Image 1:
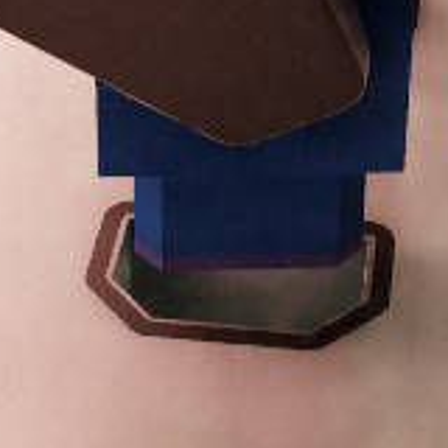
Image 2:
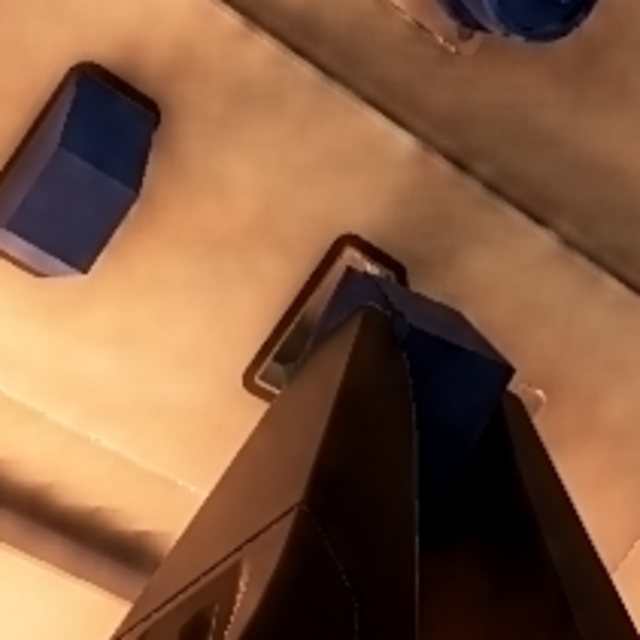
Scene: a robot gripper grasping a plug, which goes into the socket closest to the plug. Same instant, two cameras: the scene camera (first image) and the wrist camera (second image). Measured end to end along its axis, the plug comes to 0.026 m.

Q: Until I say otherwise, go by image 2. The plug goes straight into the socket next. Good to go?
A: Yes. It's lined up and straight, so slide it straight in.
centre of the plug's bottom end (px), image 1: (248, 231)
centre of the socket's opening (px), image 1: (239, 273)
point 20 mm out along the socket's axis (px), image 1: (246, 53)
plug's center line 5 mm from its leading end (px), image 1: (249, 177)
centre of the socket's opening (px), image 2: (336, 334)
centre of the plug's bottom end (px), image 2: (344, 340)
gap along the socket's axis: 3.7 mm
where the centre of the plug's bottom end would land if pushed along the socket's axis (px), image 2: (336, 329)
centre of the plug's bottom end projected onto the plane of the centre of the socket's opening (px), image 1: (247, 269)
